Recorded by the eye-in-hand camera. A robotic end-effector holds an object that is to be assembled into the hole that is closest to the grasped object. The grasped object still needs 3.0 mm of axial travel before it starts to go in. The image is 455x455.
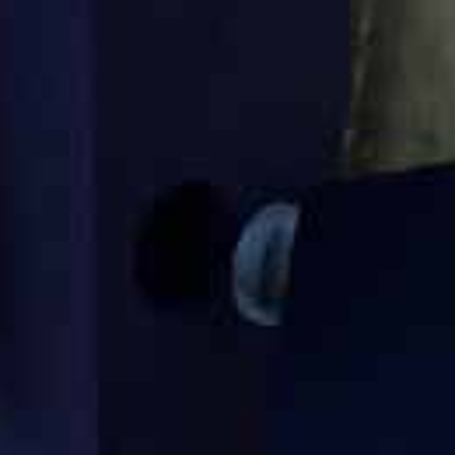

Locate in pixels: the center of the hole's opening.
[190, 250]

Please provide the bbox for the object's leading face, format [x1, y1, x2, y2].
[231, 203, 304, 321]

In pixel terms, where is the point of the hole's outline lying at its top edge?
[207, 182]

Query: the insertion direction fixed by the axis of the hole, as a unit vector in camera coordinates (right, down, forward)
[-0.84, -0.17, 0.51]

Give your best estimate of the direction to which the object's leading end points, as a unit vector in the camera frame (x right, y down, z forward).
[-0.88, -0.18, 0.44]

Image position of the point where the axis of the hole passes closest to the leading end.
[206, 254]

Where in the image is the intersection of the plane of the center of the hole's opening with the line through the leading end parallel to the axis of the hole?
[254, 259]

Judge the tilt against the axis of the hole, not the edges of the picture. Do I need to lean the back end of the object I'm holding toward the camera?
Yes.

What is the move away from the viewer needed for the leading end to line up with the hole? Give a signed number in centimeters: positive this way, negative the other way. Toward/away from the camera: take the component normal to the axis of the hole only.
-1.29

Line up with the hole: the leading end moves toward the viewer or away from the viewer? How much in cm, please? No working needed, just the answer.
1.29 cm toward
